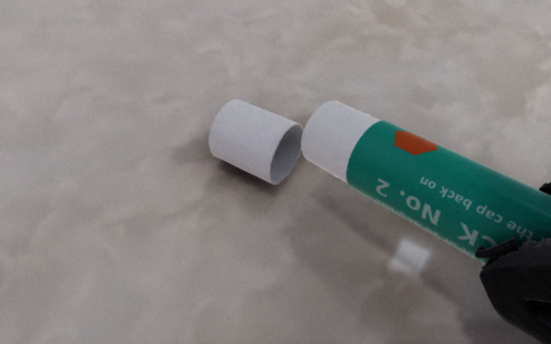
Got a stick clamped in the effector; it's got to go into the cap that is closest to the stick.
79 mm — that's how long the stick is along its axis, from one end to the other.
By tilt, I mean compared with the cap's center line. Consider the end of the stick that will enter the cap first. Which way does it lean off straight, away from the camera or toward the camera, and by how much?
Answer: Away from the camera, 14°
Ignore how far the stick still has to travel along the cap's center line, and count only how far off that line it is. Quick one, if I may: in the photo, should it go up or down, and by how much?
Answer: Down, 10.0 mm
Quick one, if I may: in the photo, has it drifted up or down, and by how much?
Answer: Up, 10.0 mm
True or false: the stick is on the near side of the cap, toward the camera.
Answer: True
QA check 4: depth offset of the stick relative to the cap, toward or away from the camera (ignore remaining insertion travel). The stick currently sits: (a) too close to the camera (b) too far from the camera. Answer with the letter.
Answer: a
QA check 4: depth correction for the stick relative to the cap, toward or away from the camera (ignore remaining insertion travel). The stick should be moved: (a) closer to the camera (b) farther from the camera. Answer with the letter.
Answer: b
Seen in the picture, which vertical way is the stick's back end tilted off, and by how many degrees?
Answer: Down, 5°
